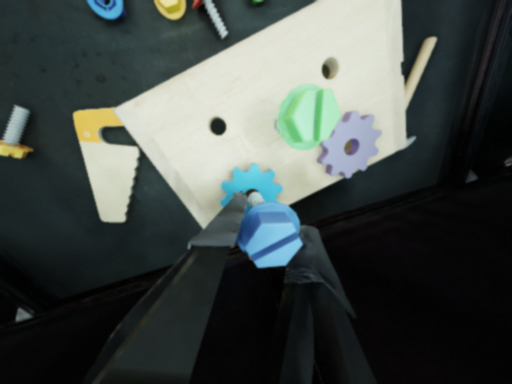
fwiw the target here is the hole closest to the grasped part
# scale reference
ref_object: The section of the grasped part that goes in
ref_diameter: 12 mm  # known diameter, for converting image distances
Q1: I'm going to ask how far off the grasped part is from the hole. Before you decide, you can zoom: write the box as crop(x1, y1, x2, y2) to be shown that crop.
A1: crop(210, 160, 310, 260)
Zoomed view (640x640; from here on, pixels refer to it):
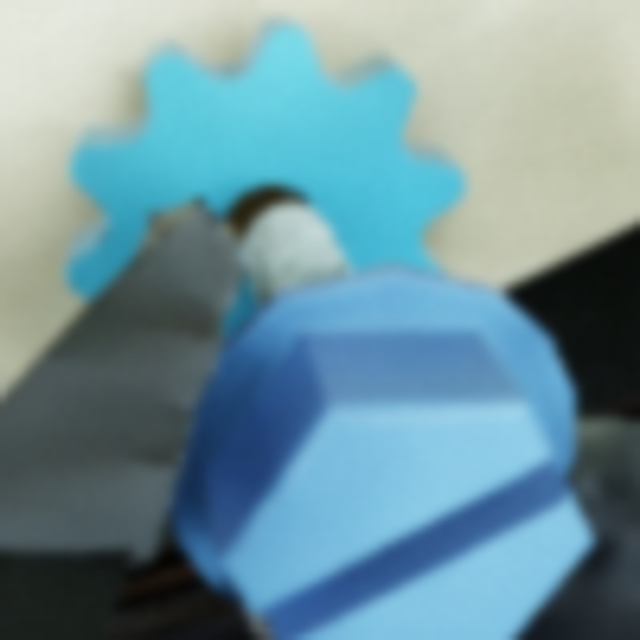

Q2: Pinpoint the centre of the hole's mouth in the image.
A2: (270, 233)

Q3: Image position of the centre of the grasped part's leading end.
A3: (288, 242)

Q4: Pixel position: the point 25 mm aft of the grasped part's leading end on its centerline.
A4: (325, 333)

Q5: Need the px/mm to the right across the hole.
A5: 7.6

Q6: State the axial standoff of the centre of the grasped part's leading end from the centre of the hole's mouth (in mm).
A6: 4.6

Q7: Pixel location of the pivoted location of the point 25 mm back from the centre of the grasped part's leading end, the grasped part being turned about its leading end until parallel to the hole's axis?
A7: (323, 337)

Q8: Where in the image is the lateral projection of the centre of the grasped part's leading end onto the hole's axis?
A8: (275, 247)

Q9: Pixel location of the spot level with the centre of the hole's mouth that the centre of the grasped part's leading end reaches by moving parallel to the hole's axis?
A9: (283, 228)

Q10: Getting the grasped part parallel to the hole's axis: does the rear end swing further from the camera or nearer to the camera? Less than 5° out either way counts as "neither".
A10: neither

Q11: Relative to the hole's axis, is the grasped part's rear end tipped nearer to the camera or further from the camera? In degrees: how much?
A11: 1.1° nearer
